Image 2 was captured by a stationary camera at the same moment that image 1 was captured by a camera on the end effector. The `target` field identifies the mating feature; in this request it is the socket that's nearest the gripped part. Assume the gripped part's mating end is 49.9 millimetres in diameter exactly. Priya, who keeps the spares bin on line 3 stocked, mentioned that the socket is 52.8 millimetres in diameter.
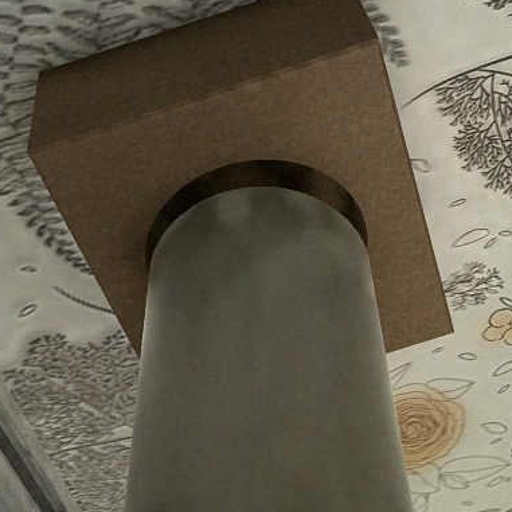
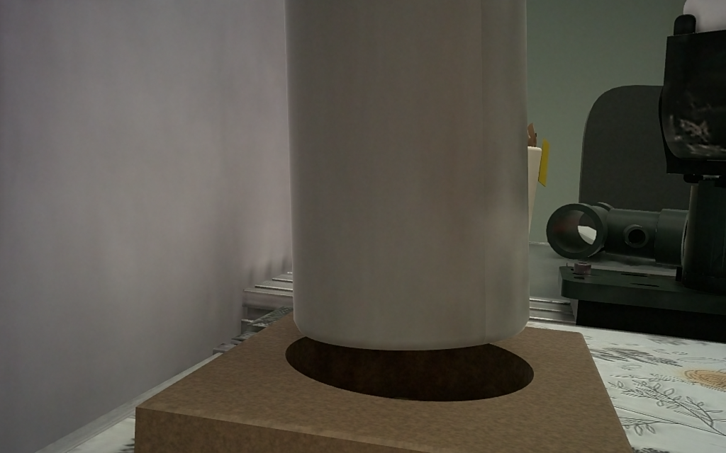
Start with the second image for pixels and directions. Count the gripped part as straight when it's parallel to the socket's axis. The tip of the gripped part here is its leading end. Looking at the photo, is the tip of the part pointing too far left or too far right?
It's pointing too far right.
